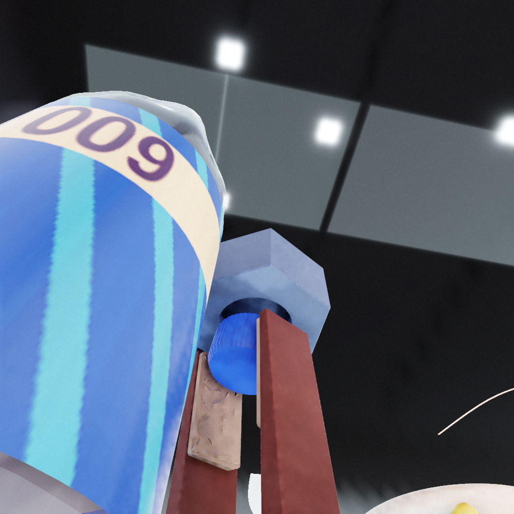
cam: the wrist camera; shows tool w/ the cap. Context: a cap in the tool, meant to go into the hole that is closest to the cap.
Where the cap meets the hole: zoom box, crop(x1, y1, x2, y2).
crop(200, 270, 350, 420)
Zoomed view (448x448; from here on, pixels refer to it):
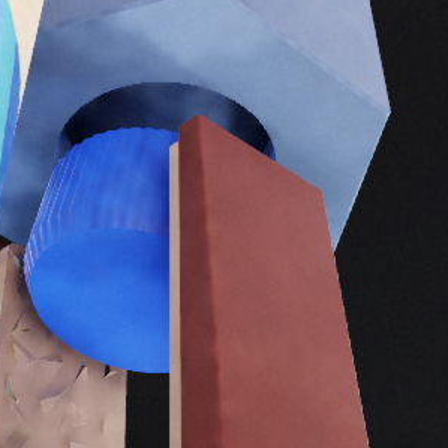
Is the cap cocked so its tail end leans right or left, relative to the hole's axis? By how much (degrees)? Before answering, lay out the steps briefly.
Leading end at (156, 210)
10 mm back along its center line: (142, 267)
If it were straight, that would be at (152, 268)
The difference has a component of 9.7 px left
At about 7.69 px/mm, that's 9.7 / 7.69 = 1.3 mm
Its tail end leans asin(1.3 / 10) = 7° that way, so its leading end points right
So: left, 7 deg
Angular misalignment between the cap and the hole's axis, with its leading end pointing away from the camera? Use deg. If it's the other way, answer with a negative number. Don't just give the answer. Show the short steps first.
If it were straight, the cap would be seen about 47° from end-on
It's seen about 47° from end-on
Its tail end leans 47 - 47 = 0°
So: 0
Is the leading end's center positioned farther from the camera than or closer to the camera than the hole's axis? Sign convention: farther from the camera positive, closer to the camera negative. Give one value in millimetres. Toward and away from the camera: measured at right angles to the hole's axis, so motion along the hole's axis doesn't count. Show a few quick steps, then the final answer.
Leading end at (156, 210), hole at (165, 166)
Gap along the axis ≈ 5.5 mm
Pushed straight in, it lands at (157, 181)
Its miss has a component of 15.3 px farther from the camera
Scale that way ≈ 5.07 px/mm
Offset = 15.3 / 5.07 = 3.0 mm
So: +3.0
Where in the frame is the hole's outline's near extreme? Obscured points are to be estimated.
(170, 81)
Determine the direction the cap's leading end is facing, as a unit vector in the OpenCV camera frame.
[0.16, -0.55, 0.82]
